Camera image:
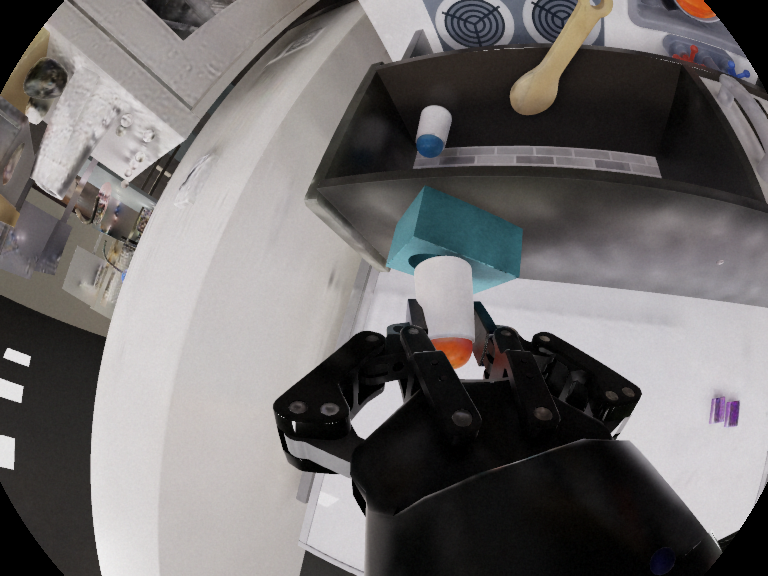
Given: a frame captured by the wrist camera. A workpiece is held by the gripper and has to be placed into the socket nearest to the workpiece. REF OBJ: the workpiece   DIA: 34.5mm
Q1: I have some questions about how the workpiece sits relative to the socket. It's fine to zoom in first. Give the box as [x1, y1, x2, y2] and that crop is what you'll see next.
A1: [370, 220, 540, 390]
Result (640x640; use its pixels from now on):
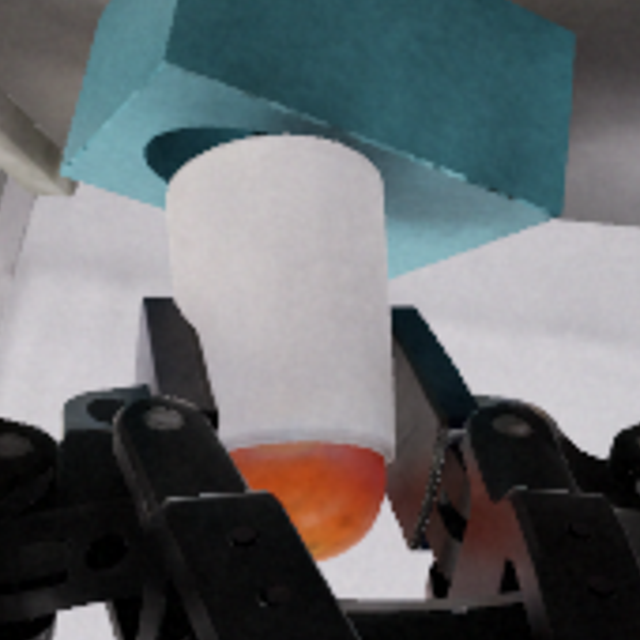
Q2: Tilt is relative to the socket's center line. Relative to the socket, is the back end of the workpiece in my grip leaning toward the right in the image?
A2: Yes
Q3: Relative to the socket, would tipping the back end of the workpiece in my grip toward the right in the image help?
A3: No
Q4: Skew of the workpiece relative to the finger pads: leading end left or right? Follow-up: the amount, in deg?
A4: right, 0.2°
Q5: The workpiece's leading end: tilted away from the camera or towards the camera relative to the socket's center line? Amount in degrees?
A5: away, 9.0°
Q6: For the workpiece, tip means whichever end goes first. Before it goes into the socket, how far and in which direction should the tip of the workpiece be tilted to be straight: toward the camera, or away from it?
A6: 9.0° toward the camera
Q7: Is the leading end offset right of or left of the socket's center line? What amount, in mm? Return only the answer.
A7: right, 4.2 mm
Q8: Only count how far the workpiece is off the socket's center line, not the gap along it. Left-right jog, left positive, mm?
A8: 4.2 mm
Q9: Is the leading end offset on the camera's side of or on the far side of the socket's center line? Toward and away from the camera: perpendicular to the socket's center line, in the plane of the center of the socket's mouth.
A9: camera's side
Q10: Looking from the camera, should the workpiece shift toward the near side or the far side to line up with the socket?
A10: Far side
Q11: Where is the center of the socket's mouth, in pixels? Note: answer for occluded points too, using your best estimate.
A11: [250, 175]
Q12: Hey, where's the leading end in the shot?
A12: [274, 188]
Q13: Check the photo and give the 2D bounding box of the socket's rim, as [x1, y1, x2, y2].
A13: [143, 126, 358, 217]
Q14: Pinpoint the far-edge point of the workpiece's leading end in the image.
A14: [266, 237]
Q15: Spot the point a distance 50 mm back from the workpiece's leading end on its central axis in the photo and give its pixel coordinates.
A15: [290, 498]
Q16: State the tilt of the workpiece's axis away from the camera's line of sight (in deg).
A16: 60.9°
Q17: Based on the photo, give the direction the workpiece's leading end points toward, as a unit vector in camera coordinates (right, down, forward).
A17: [0.03, -0.90, 0.44]
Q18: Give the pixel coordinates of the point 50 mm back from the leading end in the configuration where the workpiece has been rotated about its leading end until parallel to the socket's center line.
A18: [209, 498]
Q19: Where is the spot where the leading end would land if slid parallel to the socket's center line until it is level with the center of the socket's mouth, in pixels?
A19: [280, 154]
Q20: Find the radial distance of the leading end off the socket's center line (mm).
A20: 12.3 mm
